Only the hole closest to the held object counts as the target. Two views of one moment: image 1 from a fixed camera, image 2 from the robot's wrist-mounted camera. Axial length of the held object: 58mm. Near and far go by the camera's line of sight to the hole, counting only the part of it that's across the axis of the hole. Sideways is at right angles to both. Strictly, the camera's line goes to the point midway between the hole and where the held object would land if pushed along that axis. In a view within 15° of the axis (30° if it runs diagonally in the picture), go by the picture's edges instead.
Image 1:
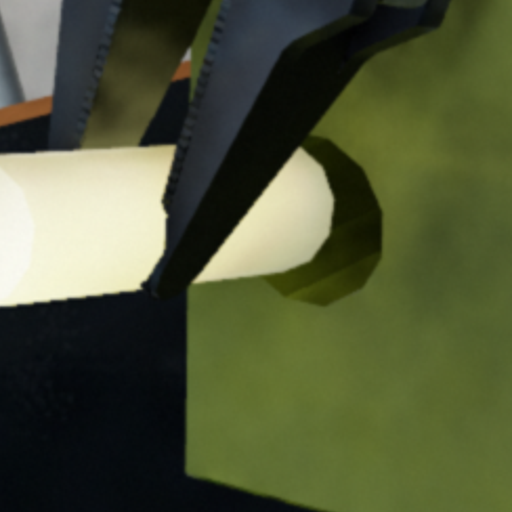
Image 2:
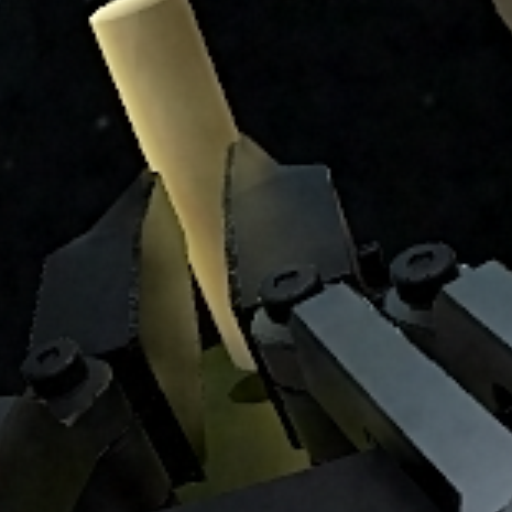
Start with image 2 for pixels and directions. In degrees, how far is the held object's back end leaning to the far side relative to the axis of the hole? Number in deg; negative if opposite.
-13
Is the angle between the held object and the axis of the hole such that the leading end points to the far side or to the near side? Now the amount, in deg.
Far side, 13°
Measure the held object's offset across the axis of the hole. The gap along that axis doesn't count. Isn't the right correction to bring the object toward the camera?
No
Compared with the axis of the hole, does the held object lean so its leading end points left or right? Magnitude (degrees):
Right, 2°
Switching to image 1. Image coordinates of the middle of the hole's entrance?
(306, 219)
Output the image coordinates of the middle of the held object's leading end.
(275, 206)
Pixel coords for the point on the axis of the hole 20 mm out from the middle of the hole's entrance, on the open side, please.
(201, 267)
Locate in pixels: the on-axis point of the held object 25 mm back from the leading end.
(154, 216)
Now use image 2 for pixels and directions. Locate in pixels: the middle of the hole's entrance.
(284, 376)
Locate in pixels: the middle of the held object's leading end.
(272, 344)
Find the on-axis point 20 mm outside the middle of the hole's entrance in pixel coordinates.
(241, 262)
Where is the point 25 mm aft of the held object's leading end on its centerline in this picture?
(216, 206)
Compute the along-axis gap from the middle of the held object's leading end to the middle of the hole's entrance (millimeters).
6.8 mm
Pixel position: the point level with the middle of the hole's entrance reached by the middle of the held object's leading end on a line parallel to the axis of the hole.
(287, 382)
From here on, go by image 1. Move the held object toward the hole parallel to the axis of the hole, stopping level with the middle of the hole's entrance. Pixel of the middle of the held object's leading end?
(309, 190)
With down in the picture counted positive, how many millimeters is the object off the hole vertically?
-2.6 mm
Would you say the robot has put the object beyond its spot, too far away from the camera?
No
